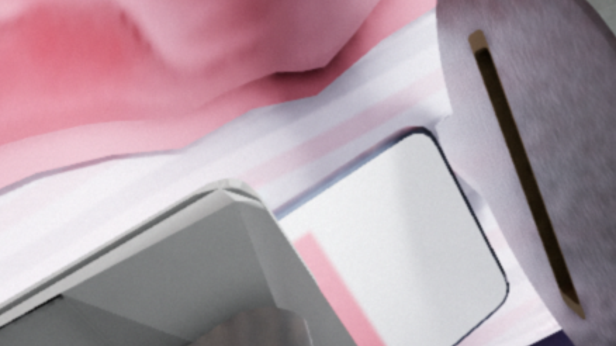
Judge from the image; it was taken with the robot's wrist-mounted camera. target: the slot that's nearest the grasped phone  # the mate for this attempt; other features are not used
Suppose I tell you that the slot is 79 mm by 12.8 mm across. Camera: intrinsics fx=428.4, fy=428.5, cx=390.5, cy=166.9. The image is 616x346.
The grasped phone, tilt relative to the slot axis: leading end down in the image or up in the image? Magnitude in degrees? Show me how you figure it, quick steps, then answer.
Leading end at [469, 209]
50 mm back along its center line: [351, 297]
If it were straight, that would be at [337, 265]
The difference has a component of 33.9 px down in the image
At about 3.06 px/mm, that's 33.9 / 3.06 = 11.1 mm
Its tail end leans asin(11.1 / 50) = 13° that way, so its leading end points up in the image
Final answer: Up, 13°
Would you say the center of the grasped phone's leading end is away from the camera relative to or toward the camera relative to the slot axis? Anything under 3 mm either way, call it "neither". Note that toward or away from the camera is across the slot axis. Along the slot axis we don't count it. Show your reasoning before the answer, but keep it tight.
Leading end at [469, 209], slot at [527, 179]
Gap along the axis ≈ 14.3 mm
Pushed straight in, it lands at [506, 193]
Its miss has a component of 24.4 px away from the camera
Scale that way ≈ 0.88 px/mm
Offset = 24.4 / 0.88 = 27.7 mm
Final answer: Away
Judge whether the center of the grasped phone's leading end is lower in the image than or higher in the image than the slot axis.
Lower
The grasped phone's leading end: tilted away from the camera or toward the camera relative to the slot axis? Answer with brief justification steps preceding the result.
If it were straight, the grasped phone would be seen about 81° from end-on
It's seen about 69° from end-on
Its tail end leans 81 - 69 = 12° toward the camera, so its leading end points away from the camera
Final answer: Away
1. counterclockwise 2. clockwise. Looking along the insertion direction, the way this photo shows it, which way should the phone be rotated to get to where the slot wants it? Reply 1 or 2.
1
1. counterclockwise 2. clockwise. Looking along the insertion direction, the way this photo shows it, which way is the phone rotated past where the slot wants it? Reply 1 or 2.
2
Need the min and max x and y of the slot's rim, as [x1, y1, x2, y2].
[473, 45, 581, 308]
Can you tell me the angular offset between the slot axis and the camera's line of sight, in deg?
72°
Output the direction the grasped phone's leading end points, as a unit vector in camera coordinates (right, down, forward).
[0.80, -0.54, 0.27]
